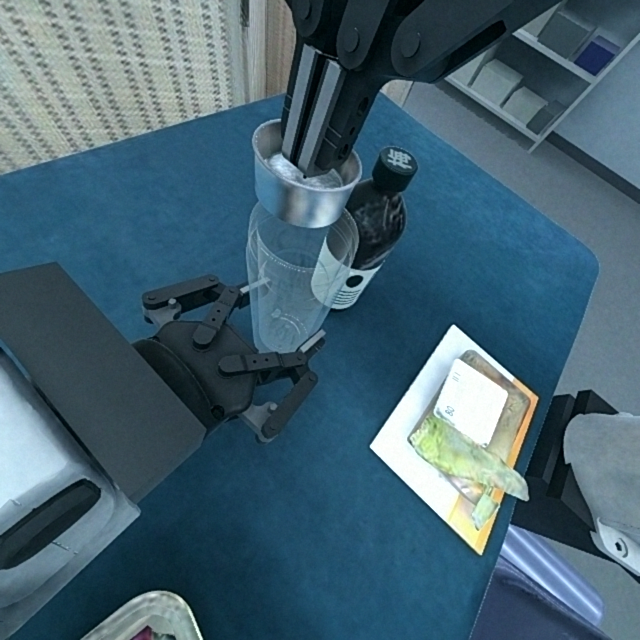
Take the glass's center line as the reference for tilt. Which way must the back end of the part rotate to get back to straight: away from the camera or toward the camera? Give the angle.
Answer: Toward the camera, 3.3°
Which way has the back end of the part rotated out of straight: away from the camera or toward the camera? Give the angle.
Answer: Away from the camera, 3.3°
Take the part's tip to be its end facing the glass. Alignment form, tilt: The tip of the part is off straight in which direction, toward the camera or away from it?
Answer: The tip is off straight by 3.3° toward the camera.
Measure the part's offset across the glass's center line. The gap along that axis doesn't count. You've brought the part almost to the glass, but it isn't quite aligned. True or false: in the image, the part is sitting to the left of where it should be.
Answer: True
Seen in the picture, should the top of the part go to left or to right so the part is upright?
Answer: left
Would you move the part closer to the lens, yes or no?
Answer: Yes
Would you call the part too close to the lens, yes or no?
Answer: No
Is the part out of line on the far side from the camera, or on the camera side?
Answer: On the far side from the camera, 10 mm.
